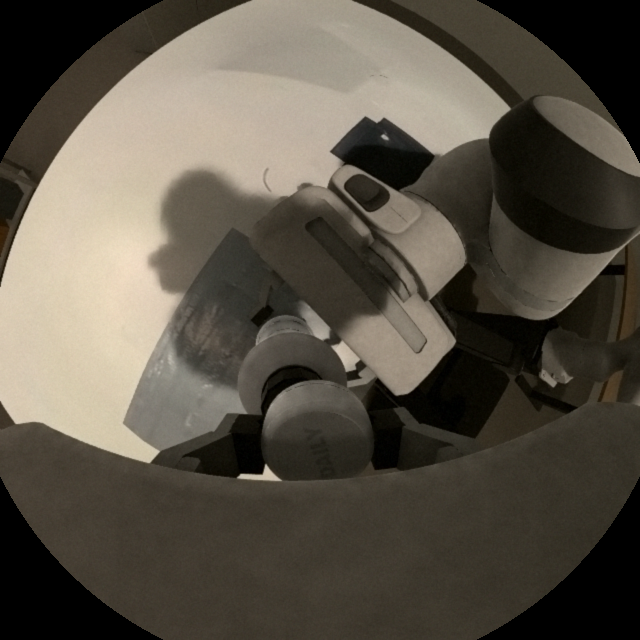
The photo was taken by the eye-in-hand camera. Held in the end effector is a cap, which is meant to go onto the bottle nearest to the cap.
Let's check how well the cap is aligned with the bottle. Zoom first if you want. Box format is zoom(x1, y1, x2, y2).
zoom(230, 360, 420, 550)
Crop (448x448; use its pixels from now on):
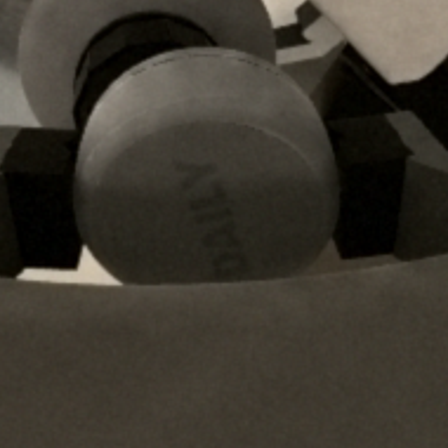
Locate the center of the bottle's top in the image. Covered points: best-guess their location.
[158, 120]
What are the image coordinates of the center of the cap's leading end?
[204, 157]
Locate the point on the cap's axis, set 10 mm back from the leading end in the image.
[206, 189]
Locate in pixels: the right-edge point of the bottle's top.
[242, 100]
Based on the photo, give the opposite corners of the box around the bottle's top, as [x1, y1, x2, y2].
[74, 41, 241, 189]
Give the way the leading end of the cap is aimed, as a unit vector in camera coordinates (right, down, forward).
[-0.04, -0.09, 1.00]
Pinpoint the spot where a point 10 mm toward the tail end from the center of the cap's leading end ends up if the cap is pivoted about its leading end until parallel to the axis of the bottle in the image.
[214, 188]
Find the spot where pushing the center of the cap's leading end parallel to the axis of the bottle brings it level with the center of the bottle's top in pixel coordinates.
[188, 107]
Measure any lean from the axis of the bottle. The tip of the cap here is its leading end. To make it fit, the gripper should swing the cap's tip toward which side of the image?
Left
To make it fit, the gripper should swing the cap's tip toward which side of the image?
Left
